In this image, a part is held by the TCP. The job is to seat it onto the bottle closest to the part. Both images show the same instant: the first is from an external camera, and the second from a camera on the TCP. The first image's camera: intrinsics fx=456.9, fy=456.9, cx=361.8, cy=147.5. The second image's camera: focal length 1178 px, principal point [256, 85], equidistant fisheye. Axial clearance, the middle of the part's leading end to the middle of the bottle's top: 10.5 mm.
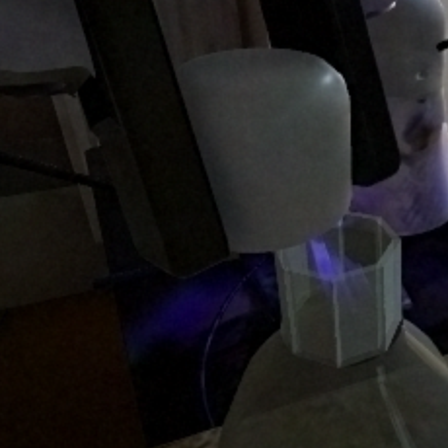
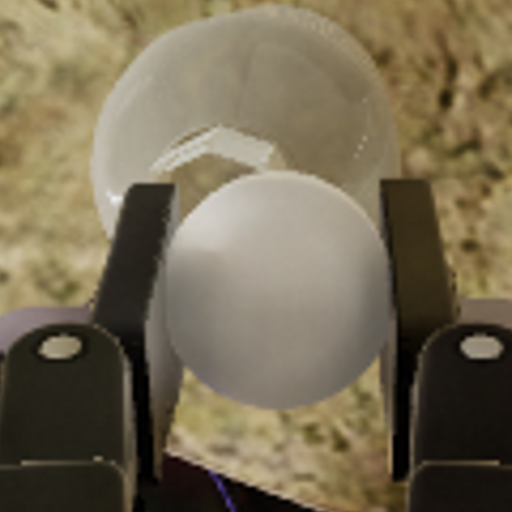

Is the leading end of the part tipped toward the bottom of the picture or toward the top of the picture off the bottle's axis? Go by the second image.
down
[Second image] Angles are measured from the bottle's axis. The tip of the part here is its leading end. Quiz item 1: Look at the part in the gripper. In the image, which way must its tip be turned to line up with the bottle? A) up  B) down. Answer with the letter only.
A
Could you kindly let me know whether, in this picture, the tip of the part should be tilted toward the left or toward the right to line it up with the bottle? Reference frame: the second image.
The tip should be tilted toward the right.
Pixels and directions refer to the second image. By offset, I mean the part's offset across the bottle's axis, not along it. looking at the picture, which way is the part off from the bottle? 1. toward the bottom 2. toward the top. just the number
1
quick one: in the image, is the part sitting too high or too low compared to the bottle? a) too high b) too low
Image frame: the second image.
b
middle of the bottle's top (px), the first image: [336, 240]
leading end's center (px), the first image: [266, 197]
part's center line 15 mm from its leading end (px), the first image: [258, 116]
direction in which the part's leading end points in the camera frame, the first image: [-0.02, 0.88, 0.47]
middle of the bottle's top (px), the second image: [213, 222]
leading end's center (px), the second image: [280, 277]
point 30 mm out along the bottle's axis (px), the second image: [185, 272]
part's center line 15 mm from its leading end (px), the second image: [277, 292]
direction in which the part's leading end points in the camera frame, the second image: [0.05, 0.04, 1.00]
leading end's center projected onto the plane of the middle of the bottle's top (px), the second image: [284, 259]
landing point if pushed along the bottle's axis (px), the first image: [273, 250]
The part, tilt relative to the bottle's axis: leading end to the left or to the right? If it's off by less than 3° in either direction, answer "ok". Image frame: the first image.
ok
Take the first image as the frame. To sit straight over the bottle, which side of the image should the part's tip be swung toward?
Right
